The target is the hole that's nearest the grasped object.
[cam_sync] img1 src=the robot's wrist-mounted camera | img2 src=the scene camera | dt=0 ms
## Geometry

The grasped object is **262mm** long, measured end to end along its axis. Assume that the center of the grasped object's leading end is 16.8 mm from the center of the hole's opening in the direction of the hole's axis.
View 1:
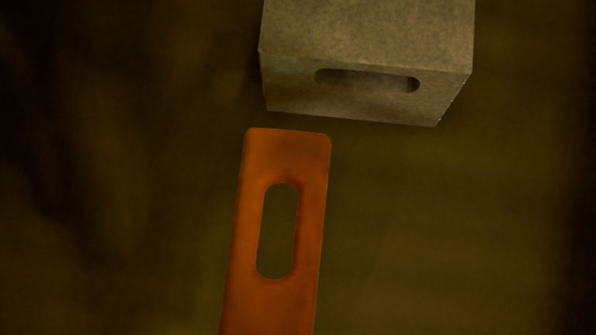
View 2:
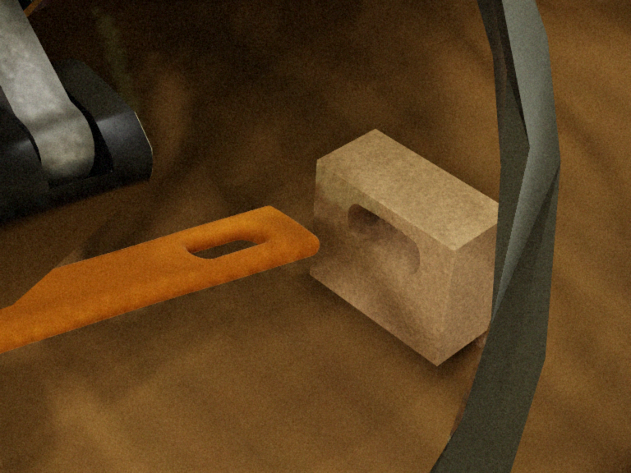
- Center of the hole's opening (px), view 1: [366, 80]
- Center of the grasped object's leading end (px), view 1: [288, 132]
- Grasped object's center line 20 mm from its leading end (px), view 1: [280, 200]
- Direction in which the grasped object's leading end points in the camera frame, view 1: [0.09, -0.86, 0.50]
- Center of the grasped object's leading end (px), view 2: [295, 228]
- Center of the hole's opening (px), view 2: [383, 237]
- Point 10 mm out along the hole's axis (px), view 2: [358, 252]
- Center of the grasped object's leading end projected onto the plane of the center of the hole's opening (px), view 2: [336, 204]
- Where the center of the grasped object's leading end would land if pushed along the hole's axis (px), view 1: [295, 72]

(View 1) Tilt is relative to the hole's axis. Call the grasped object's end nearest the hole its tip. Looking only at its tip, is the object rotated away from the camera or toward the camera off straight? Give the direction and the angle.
Away from the camera, 16°

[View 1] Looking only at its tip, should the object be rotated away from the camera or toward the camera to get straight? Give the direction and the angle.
Toward the camera, 16°

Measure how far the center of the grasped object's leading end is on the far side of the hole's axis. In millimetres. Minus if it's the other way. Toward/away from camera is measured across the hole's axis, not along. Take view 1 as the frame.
-1

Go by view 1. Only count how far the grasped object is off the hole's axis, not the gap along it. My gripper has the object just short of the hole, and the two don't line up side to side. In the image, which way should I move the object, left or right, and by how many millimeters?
Right, 19 mm

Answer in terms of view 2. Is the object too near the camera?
No

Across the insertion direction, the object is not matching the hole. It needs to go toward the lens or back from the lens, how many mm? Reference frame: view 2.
Toward the lens, 12 mm.
